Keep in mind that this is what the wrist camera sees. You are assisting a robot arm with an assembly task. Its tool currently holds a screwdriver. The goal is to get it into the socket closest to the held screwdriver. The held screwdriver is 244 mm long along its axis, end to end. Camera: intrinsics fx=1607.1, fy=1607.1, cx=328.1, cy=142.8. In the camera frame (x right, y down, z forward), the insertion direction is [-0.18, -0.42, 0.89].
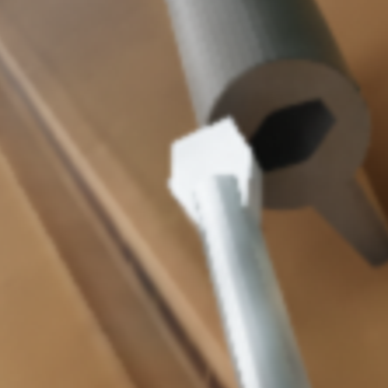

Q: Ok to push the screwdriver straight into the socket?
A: Not yet. Shift the screwdriver 9.3 mm right and 4.5 mm to the far side. Then guide it straight in.
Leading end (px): (202, 133)
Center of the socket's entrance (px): (288, 136)
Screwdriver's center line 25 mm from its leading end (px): (232, 238)
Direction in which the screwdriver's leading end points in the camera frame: [-0.19, -0.42, 0.89]
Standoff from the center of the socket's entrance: 1.7 mm
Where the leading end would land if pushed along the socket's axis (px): (201, 127)
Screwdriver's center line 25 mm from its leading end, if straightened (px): (229, 237)
